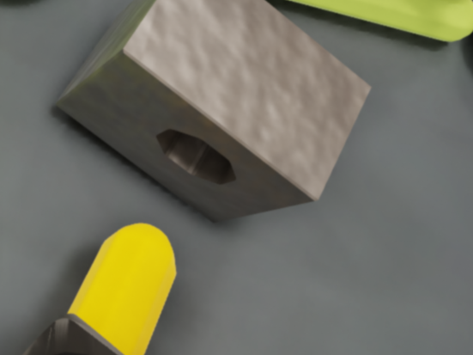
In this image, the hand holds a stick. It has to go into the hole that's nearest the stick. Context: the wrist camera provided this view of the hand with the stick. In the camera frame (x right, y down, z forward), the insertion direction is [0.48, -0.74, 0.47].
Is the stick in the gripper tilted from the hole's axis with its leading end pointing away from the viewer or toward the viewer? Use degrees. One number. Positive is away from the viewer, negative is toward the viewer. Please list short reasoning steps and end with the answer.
If it were straight, the stick would be seen about 74° from end-on
It's seen about 54° from end-on
Its back end leans 74 - 54 = 20° toward the viewer, so its leading end points away from the viewer
Answer: +20
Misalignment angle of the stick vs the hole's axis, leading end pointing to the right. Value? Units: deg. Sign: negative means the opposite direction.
-4
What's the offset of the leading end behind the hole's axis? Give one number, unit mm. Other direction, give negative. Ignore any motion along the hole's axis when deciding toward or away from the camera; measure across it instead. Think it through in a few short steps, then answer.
Leading end at [148, 238], hole at [195, 157]
Gap along the axis ≈ 23.9 mm
Pushed straight in, it lands at [194, 159]
Its miss has a component of 2.9 px away from the viewer
Scale that way ≈ 1.49 px/mm
Offset = 2.9 / 1.49 = 1.9 mm
Answer: +1.9
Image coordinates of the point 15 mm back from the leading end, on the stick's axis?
[126, 287]
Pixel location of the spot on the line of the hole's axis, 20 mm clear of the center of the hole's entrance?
[157, 223]
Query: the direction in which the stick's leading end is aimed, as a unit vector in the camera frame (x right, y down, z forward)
[0.33, -0.57, 0.76]
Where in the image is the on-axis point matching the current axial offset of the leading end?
[150, 236]
